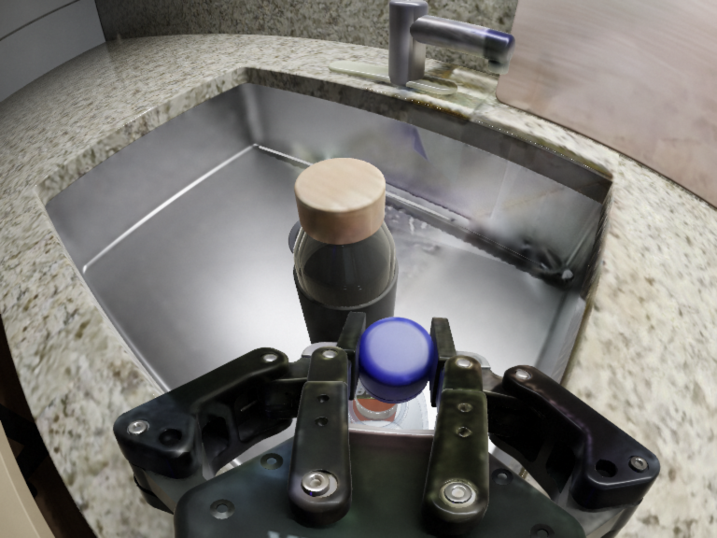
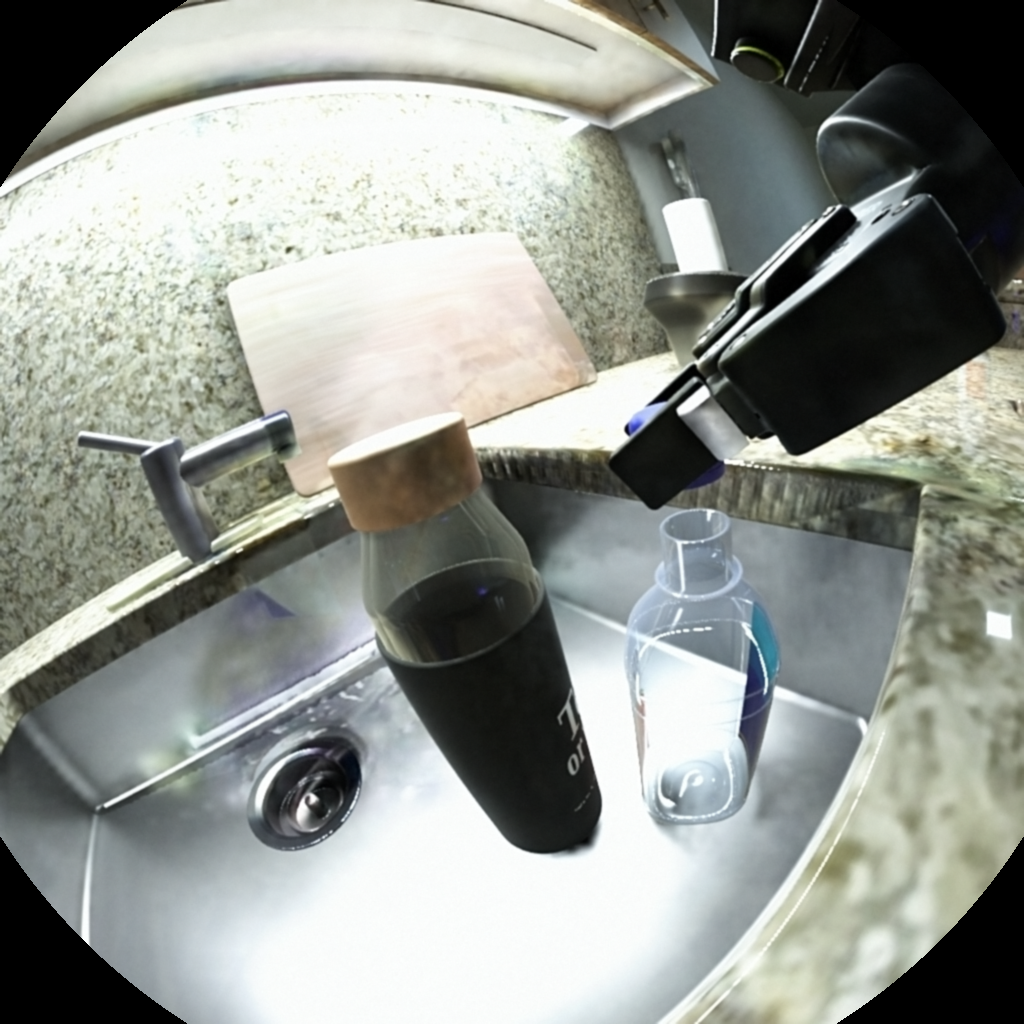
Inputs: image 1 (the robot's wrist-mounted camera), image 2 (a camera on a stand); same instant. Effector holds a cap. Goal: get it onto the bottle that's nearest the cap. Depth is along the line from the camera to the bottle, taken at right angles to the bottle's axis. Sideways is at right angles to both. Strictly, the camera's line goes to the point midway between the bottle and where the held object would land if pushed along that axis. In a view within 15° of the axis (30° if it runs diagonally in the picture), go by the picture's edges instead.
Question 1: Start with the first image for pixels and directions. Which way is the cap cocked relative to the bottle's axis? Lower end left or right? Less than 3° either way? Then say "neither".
neither

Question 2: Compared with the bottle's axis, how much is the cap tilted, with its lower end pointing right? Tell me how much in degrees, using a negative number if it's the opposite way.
1

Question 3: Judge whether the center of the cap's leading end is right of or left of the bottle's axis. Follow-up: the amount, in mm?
6.2 mm right

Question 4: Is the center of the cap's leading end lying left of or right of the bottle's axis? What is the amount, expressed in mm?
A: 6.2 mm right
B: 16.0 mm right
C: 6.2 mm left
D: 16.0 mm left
A

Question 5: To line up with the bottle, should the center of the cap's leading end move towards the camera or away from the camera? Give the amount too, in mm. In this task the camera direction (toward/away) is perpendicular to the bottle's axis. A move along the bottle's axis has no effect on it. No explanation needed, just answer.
3.5 mm towards

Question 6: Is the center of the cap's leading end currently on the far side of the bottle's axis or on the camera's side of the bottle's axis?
far side

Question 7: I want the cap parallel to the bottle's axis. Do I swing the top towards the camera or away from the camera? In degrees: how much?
1° away

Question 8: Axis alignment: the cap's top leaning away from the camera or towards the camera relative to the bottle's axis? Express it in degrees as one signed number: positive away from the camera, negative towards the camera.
-1

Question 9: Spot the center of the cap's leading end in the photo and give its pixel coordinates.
[394, 370]

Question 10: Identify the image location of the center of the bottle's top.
[377, 390]

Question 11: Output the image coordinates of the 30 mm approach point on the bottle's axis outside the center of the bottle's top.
[379, 363]

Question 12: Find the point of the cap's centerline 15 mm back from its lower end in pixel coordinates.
[395, 355]

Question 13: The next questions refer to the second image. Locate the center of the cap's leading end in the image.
[680, 472]

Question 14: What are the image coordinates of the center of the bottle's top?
[695, 525]

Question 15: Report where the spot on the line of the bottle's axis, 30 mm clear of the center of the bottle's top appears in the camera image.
[685, 440]

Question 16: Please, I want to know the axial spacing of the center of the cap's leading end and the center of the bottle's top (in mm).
17.2

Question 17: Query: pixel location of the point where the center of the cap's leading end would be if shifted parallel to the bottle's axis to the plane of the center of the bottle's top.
[686, 517]

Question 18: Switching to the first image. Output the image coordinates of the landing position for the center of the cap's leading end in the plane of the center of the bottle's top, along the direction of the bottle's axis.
[391, 384]

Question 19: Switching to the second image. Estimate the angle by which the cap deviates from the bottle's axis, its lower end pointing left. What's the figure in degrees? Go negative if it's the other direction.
1
